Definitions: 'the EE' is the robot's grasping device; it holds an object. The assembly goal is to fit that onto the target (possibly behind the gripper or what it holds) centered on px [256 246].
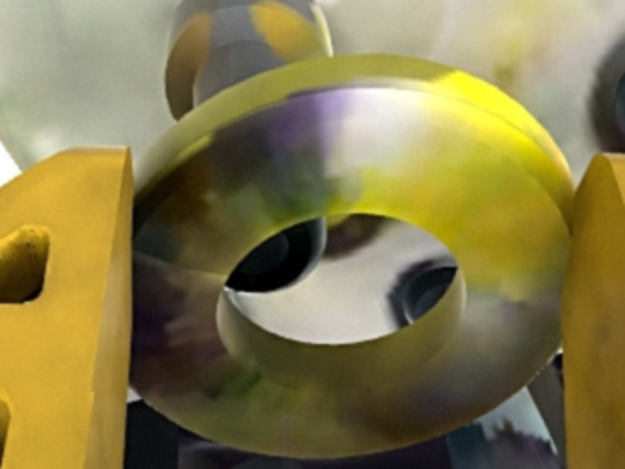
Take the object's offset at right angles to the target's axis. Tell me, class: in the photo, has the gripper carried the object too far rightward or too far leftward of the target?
It has carried it too far rightward.
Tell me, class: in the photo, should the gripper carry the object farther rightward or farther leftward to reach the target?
It should carry it farther leftward.
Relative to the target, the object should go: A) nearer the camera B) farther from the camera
B
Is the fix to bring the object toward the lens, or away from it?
Away from the lens, 1.8 mm.
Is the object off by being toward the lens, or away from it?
Toward the lens, 1.8 mm.
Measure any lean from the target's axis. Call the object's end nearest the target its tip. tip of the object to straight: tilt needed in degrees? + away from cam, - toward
+5°
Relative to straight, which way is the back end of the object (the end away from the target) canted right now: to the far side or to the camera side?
Far side
